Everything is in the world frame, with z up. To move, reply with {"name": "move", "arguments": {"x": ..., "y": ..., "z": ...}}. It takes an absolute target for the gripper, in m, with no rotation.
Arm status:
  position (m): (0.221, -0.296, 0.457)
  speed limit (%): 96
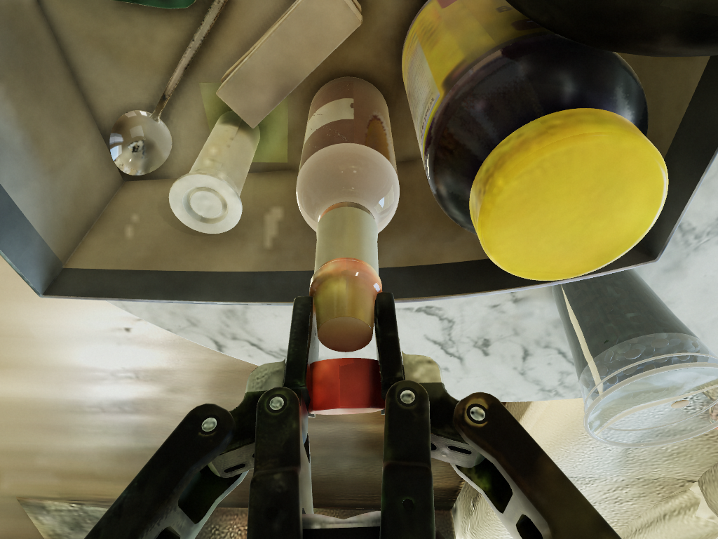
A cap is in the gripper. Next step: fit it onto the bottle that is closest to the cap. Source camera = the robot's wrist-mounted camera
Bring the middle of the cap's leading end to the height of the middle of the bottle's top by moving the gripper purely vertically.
{"name": "move", "arguments": {"x": 0.221, "y": -0.296, "z": 0.450}}

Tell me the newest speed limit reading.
96%

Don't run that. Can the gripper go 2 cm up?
{"name": "move", "arguments": {"x": 0.221, "y": -0.296, "z": 0.477}}
